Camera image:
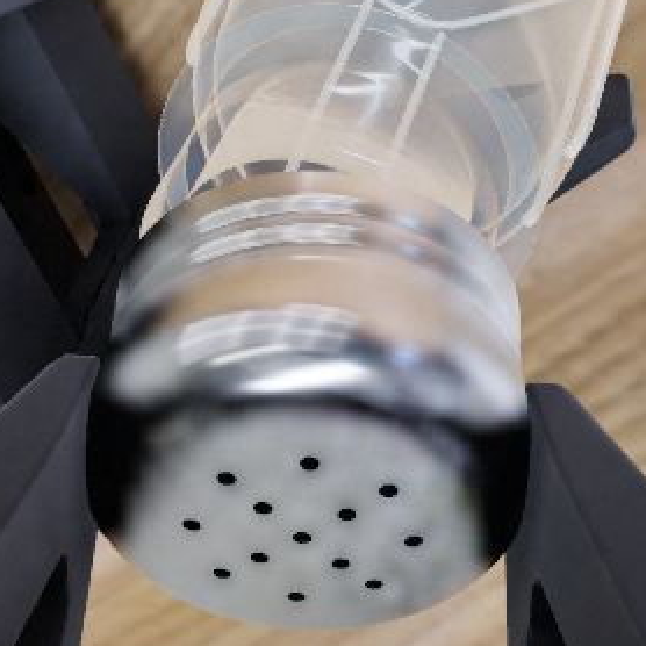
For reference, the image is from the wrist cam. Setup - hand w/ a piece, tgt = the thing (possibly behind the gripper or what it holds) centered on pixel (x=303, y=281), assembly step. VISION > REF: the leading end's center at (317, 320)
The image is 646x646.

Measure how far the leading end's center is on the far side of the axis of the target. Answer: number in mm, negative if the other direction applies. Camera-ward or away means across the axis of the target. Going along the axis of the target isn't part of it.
-0.9
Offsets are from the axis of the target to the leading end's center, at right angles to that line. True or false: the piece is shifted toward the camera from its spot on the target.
True
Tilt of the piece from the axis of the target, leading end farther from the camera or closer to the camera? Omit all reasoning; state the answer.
Closer
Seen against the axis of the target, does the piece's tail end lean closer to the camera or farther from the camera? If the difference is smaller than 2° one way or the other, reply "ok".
Farther
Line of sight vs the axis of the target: 40°
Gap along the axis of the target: 5.0 mm
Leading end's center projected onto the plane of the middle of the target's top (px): (332, 284)
